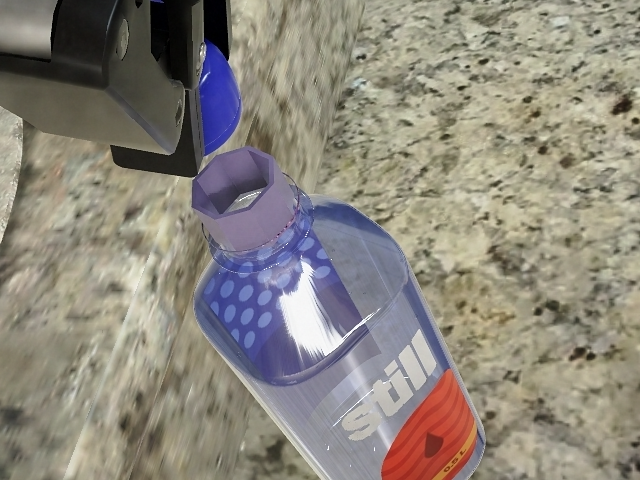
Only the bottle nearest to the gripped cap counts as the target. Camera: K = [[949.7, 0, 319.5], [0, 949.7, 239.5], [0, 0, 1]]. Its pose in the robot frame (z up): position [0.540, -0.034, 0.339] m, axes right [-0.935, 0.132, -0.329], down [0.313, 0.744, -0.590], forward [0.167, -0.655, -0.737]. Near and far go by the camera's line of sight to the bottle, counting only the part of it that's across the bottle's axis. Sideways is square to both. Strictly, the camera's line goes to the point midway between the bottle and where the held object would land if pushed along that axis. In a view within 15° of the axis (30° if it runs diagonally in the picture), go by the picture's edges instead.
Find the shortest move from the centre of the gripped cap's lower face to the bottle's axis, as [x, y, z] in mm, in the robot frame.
[-3.5, 6.4, 0.0]

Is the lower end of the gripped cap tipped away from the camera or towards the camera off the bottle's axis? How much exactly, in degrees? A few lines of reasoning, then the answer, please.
If it were straight, the gripped cap would be seen about 53° from end-on
It's seen about 42° from end-on
Its rear end leans 53 - 42 = 11° towards the camera, so its lower end points away from the camera
Final answer: Away, 11°

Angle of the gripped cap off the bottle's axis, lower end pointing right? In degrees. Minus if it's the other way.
-4

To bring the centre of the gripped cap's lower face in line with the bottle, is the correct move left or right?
Right

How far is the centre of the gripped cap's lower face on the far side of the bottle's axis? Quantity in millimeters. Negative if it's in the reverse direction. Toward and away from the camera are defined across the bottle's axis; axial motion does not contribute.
7.2

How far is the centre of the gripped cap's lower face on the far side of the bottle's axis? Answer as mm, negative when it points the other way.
7.2

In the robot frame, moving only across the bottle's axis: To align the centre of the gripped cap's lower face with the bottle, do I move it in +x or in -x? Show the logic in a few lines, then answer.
Move right ≈ 1.3 mm, along [-0.95, -0.32, 0.00]
Move away from the camera ≈ -7.2 mm, along [0.32, -0.95, 0.00]
x: 1.3 × -0.95 + -7.2 × 0.32 = -3.5 mm
Final answer: -x

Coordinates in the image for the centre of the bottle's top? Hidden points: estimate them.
(232, 181)

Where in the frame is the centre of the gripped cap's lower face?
(186, 118)

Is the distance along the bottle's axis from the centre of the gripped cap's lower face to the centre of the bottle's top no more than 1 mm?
No

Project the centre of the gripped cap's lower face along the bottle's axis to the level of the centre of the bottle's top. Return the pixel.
(219, 169)
